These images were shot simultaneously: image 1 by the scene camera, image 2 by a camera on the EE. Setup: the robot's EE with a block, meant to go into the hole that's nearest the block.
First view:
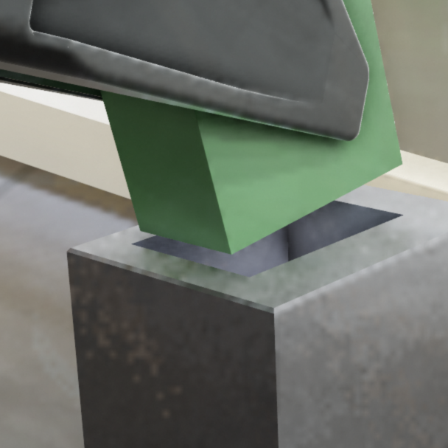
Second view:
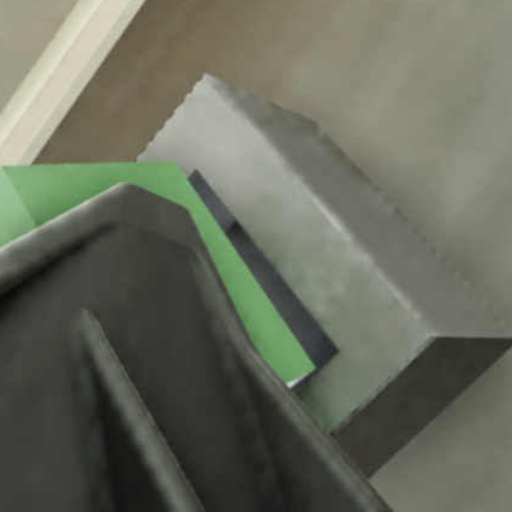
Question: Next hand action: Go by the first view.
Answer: Tilt the block's rear end 11 degrees right and 3 degrees to the far side, pivoting on its leading end. Roll it 8 degrees counterclockwise, as seen from its rear end. Then push it straight in.
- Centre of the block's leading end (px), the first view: (271, 197)
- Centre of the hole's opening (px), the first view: (269, 229)
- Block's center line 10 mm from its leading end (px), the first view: (258, 142)
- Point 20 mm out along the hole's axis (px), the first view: (266, 115)
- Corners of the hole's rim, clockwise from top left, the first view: (130, 244), (286, 190), (403, 214), (249, 277)
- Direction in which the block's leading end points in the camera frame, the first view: [0.24, 0.90, 0.38]
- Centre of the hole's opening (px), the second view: (208, 310)
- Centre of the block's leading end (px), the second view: (188, 307)
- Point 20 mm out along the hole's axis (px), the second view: (127, 306)
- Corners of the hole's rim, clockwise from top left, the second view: (196, 168), (339, 350), (222, 468), (104, 279)
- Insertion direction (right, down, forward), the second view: [0.59, 0.17, 0.79]
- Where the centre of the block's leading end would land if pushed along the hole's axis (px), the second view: (209, 308)
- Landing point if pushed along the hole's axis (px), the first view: (272, 229)
